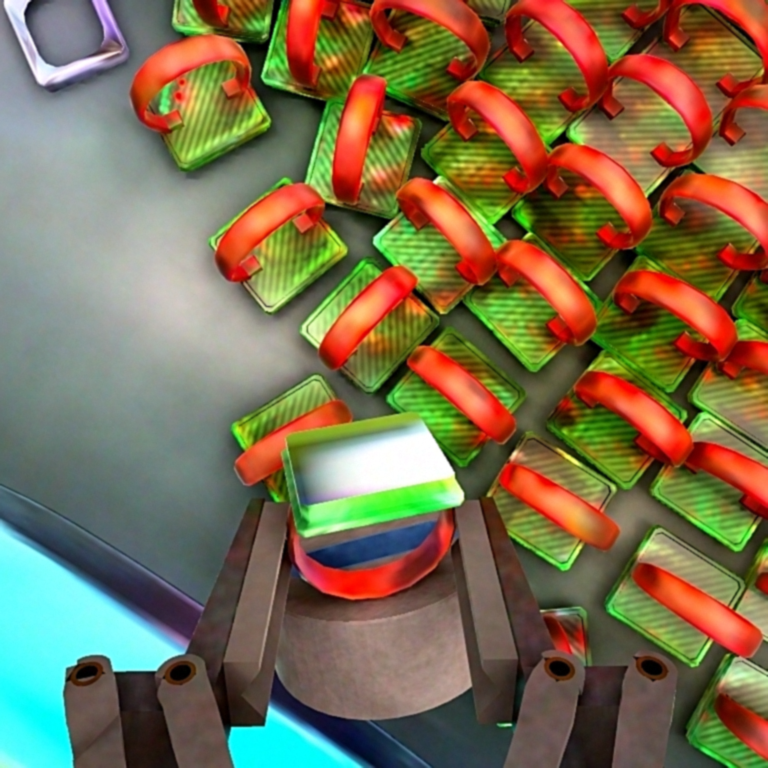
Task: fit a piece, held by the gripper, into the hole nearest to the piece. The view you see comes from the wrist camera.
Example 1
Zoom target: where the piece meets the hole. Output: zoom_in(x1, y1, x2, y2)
zoom_in(180, 270, 560, 650)
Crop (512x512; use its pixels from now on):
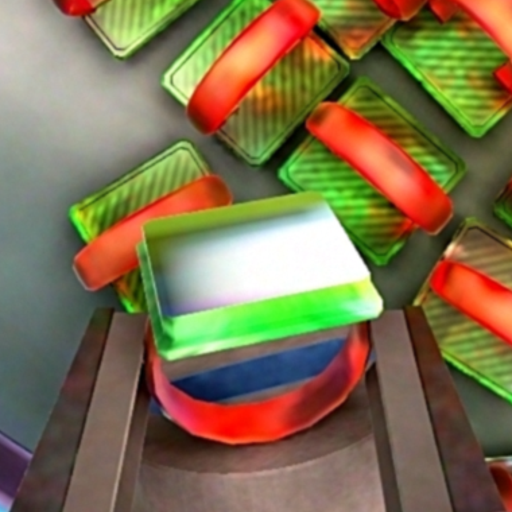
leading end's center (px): [266, 426]
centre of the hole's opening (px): [261, 373]
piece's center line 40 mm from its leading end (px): [252, 279]
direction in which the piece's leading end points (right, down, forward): [0.07, 0.90, 0.44]
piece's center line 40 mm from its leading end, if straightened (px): [239, 266]
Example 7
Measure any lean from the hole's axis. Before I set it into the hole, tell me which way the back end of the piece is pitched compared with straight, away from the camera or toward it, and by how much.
Toward the camera by 9°
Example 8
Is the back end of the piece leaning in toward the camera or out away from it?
toward
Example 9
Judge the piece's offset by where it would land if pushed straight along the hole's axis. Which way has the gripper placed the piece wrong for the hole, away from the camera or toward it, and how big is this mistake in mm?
Toward the camera, 25.8 mm.
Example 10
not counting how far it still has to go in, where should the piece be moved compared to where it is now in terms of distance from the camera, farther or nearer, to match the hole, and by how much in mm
farther, 25.8 mm
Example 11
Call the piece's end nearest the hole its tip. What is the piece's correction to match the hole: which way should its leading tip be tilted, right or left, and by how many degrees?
Right, 3 degrees
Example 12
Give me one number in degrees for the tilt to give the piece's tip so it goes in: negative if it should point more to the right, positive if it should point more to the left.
-3°
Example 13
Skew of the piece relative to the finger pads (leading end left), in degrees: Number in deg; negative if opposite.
-4
